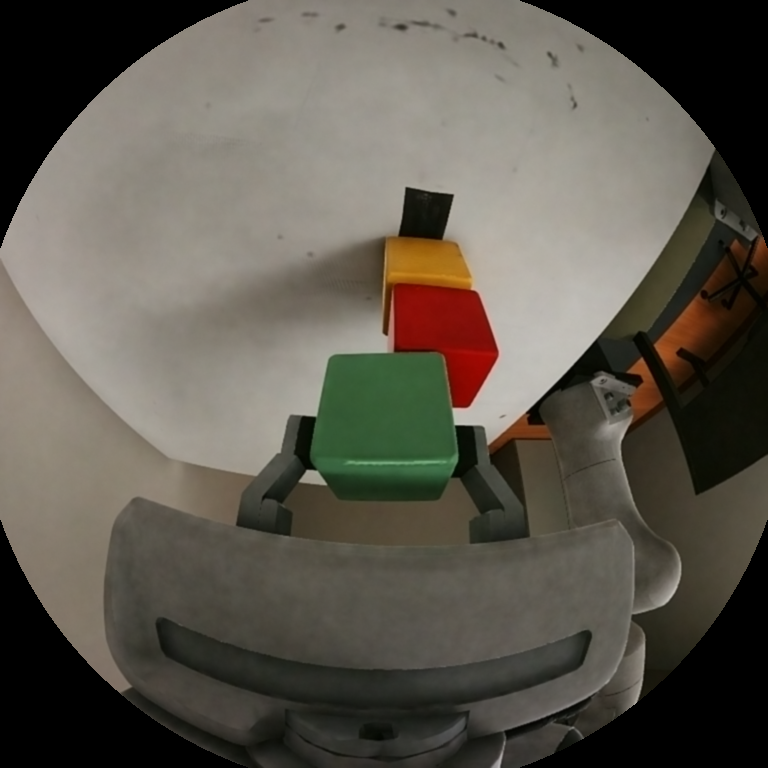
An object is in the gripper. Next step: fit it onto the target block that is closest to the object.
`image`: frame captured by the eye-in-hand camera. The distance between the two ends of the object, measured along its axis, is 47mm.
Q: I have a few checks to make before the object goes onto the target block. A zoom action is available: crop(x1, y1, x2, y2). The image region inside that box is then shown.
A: crop(210, 200, 590, 580)
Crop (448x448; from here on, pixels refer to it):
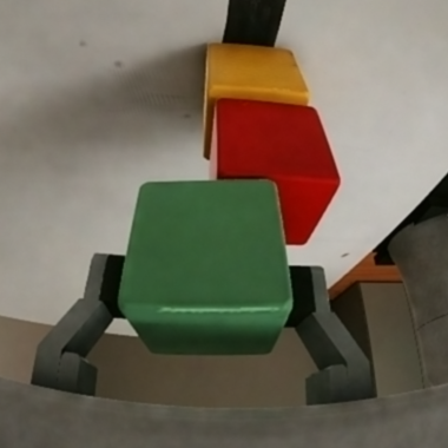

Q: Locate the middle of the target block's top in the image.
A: (269, 216)

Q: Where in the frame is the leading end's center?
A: (209, 221)

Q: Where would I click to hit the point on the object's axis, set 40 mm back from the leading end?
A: (208, 316)

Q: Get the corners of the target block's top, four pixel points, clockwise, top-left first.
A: (216, 173), (343, 182), (306, 247), (208, 244)

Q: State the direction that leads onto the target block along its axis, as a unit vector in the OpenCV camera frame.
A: [0.01, -0.82, 0.57]

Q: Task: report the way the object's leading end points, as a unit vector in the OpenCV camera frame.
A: [0.02, -0.78, 0.63]

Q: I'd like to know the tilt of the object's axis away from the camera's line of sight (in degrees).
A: 52°

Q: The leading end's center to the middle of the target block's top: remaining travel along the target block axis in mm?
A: 2 mm

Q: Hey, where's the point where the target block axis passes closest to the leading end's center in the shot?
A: (270, 221)

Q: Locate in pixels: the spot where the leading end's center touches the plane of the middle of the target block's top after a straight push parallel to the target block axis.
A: (209, 216)

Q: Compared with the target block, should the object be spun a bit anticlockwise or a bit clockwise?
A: clockwise

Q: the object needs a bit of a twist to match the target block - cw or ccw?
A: cw

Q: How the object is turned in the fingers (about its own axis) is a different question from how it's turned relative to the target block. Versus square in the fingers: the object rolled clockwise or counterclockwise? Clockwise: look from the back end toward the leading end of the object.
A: counterclockwise

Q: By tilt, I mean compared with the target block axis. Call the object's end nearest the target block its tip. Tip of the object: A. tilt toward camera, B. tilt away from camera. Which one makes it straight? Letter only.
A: A

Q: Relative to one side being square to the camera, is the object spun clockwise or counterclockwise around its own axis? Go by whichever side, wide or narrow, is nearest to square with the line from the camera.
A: counterclockwise
